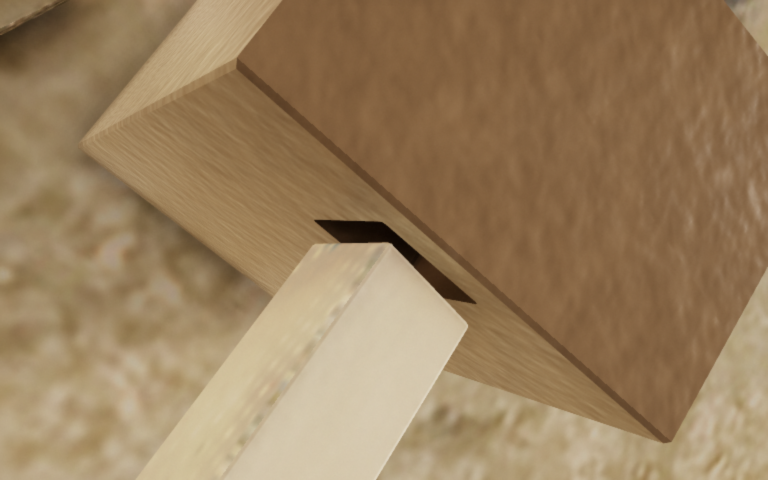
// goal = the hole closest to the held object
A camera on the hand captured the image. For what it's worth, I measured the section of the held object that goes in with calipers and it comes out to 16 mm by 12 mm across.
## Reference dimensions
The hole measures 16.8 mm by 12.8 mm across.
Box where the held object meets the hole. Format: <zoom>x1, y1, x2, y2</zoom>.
<zoom>230, 80, 600, 450</zoom>
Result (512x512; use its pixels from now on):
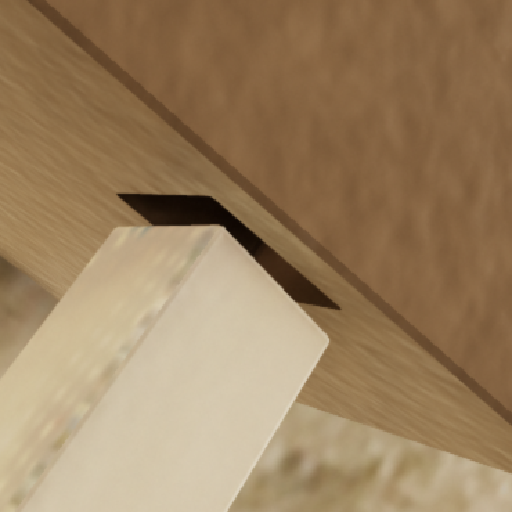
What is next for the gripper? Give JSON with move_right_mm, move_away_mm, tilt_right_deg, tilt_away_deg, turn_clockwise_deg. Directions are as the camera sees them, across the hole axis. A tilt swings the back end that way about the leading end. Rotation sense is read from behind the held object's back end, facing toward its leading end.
{"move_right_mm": -0.9, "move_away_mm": 4.2, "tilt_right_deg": 1, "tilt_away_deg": 4, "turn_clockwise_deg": 0}
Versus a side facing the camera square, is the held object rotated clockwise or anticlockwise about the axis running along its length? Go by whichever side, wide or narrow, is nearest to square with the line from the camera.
clockwise
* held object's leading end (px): (221, 274)
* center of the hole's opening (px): (222, 248)
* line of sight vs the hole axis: 77°
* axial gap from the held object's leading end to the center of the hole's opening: 2.5 mm
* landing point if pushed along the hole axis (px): (241, 244)
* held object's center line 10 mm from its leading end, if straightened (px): (137, 396)
